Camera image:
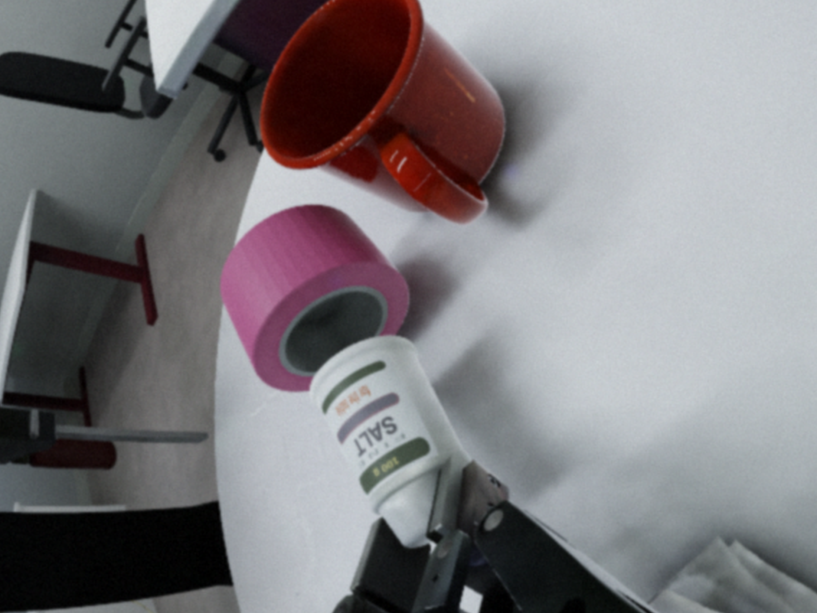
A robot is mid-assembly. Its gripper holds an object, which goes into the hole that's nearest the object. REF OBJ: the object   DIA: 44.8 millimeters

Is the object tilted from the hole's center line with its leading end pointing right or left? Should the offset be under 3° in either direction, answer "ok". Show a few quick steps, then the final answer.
Leading end at (362, 372)
50 mm back along its center line: (422, 484)
If it were straight, that would be at (435, 476)
The difference has a component of 15.5 px left
At about 2.92 px/mm, that's 15.5 / 2.92 = 5.3 mm
Its back end leans asin(5.3 / 50) = 6° that way, so its leading end points right
Answer: Right
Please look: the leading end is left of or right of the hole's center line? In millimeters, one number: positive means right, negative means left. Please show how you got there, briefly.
Leading end at (362, 372), hole at (335, 334)
Gap along the axis ≈ 22.7 mm
Pushed straight in, it lands at (335, 332)
Its miss has a component of 1.1 px right
Scale that way ≈ 2.41 px/mm
Offset = 1.1 / 2.41 = 0.5 mm
Answer: 0.5
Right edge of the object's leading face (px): (413, 344)
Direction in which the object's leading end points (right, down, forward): [-0.43, -0.70, 0.57]
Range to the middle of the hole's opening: 19.6 cm
